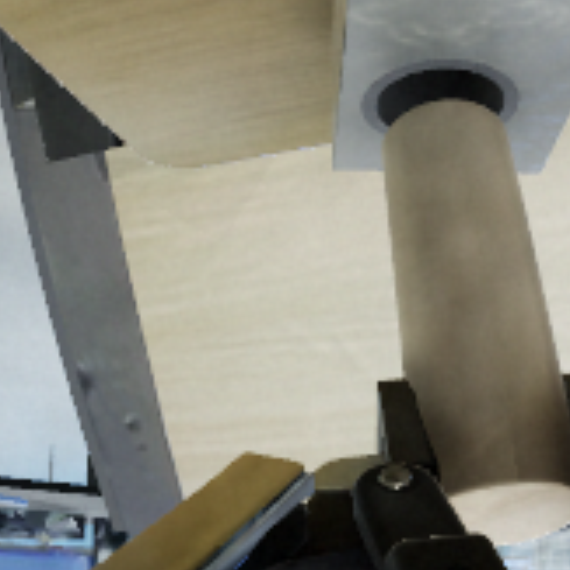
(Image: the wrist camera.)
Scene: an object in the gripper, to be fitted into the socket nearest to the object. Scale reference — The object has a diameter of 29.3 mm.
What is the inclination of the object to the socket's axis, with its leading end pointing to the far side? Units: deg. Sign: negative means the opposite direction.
+16
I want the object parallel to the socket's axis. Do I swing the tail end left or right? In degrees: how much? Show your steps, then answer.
Leading end at [444, 145]
50 mm back along its center line: [474, 326]
If it were straight, that would be at [459, 356]
The difference has a component of 16.1 px right
At about 4.99 px/mm, that's 16.1 / 4.99 = 3.2 mm
Its tail end leans asin(3.2 / 50) = 4° that way, so its leading end points left
So: 4° left
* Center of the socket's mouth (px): [440, 105]
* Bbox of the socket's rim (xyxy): [376, 68, 504, 137]
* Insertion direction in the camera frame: [-0.02, -0.93, 0.37]
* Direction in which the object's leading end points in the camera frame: [-0.05, -0.79, 0.61]
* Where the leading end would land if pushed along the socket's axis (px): [441, 99]
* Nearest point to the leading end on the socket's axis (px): [444, 151]
